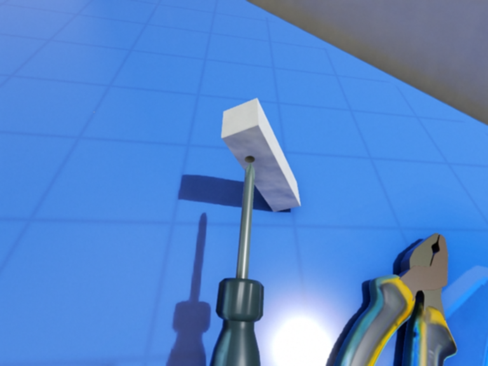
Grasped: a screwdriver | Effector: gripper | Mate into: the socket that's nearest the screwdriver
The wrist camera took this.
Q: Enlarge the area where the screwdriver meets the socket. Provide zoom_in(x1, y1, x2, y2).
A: zoom_in(200, 140, 300, 240)
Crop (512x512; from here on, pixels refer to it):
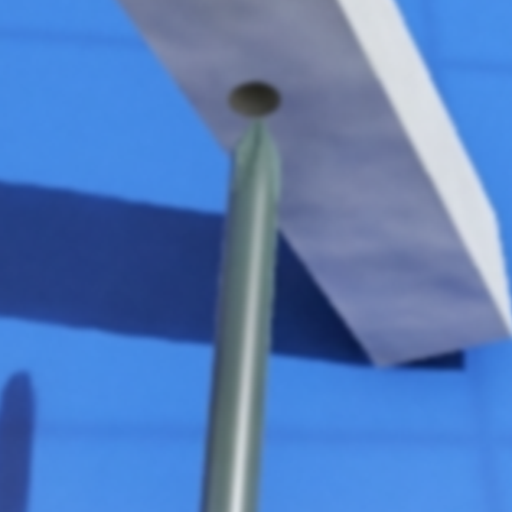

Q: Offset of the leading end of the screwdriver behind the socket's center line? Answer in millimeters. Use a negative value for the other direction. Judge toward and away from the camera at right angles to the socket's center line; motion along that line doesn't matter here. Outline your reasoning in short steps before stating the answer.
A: Leading end at (258, 122), socket at (254, 100)
Gap along the axis ≈ 9.8 mm
Pushed straight in, it lands at (257, 66)
Its miss has a component of 33.6 px toward the viewer
Scale that way ≈ 5.37 px/mm
Offset = 33.6 / 5.37 = 6.3 mm
=> -6.3

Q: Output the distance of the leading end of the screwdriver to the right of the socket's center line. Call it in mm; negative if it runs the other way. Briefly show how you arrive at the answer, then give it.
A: Leading end at (258, 122), socket at (254, 100)
Gap along the axis ≈ 9.8 mm
Pushed straight in, it lands at (257, 66)
Its miss has a component of 3.6 px to the right
Scale that way ≈ 7.71 px/mm
Offset = 3.6 / 7.71 = 0.5 mm
=> 0.5

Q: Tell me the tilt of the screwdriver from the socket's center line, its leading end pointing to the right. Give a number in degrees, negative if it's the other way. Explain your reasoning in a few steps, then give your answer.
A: Leading end at (258, 122)
30 mm back along its center line: (242, 346)
If it were straight, that would be at (262, 327)
The difference has a component of 21.1 px to the left
At about 9.14 px/mm, that's 21.1 / 9.14 = 2.3 mm
Its back end leans asin(2.3 / 30) = 4° that way, so its leading end points to the right
=> 4

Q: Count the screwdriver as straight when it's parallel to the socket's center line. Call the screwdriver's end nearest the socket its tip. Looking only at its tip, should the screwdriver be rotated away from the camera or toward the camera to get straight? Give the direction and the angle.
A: Away from the camera, 9°

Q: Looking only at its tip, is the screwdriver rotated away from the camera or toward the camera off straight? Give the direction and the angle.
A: Toward the camera, 9°

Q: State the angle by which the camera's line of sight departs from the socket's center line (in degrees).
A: 47 degrees

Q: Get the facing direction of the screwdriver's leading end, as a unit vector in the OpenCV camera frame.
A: [0.07, -0.87, 0.48]

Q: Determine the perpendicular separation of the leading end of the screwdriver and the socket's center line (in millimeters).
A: 6.3 mm
